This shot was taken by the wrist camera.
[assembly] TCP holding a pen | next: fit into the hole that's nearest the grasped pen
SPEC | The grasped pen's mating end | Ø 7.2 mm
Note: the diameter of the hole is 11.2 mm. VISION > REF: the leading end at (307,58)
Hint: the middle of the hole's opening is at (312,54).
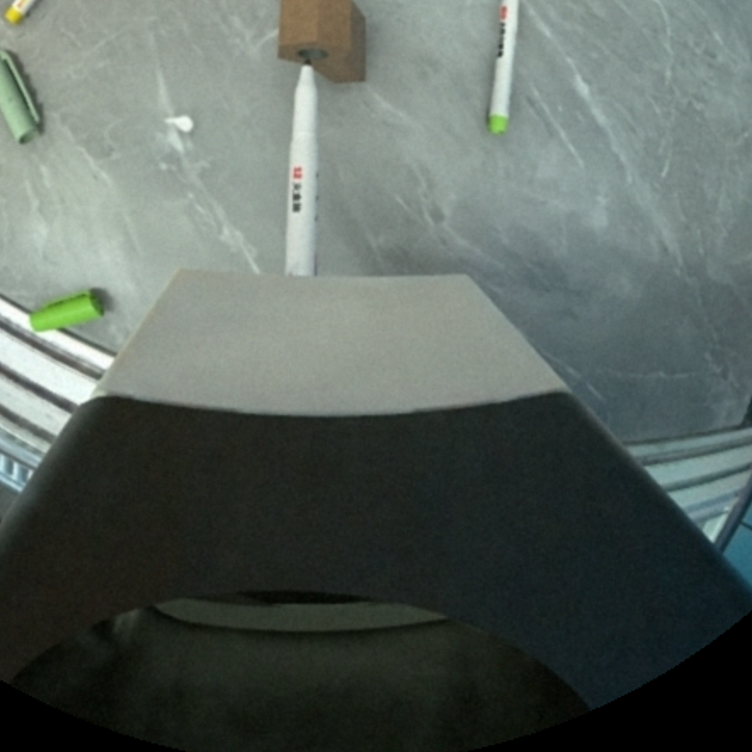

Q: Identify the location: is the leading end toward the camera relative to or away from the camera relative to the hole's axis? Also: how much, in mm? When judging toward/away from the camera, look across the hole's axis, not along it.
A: Toward, 8 mm

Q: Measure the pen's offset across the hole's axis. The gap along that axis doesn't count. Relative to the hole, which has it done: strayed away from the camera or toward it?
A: toward

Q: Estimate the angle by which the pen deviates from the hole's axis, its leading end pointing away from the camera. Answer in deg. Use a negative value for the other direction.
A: 11

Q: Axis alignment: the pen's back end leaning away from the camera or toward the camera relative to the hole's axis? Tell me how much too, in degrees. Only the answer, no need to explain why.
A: Toward, 11°

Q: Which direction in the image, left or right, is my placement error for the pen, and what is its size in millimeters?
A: Left, 2 mm

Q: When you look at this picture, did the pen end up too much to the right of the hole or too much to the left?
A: left

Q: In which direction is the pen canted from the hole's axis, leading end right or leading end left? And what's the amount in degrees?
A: 0°
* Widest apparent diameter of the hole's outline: 28 px
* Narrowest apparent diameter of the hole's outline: 9 px
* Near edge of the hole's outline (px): (312,49)
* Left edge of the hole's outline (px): (298,53)
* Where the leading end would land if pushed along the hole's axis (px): (308,47)
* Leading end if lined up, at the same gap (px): (311,65)
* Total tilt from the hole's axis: 11°
